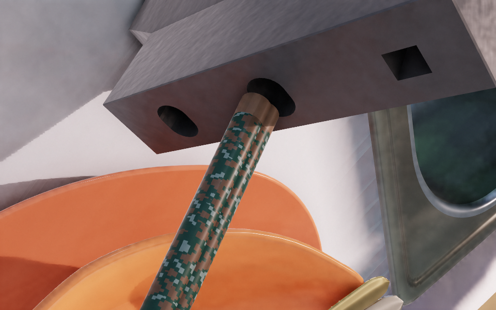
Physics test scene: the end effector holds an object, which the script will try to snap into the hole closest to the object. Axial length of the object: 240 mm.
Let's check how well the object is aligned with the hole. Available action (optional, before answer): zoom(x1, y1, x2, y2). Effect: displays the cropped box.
zoom(110, 40, 340, 270)
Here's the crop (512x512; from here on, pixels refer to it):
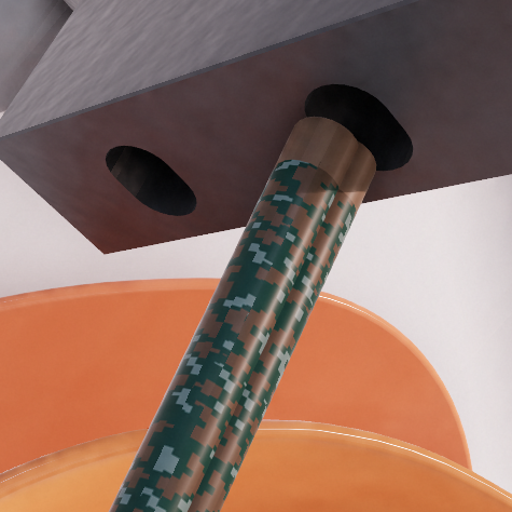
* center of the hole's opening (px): [358, 129]
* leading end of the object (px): [336, 146]
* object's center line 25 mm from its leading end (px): [268, 291]
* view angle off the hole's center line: 52 degrees
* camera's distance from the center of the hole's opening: 16.3 cm
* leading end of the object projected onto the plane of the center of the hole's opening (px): [340, 138]
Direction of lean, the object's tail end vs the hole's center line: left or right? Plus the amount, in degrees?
0 degrees
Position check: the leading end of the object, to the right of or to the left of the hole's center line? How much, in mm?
1.7 mm left
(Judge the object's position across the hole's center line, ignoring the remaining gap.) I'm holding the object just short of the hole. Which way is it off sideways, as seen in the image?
Left.
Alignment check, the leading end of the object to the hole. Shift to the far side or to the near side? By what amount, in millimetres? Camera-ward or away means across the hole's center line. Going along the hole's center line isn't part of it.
3.5 mm to the near side
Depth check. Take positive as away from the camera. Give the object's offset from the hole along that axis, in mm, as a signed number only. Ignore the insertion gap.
+3.5
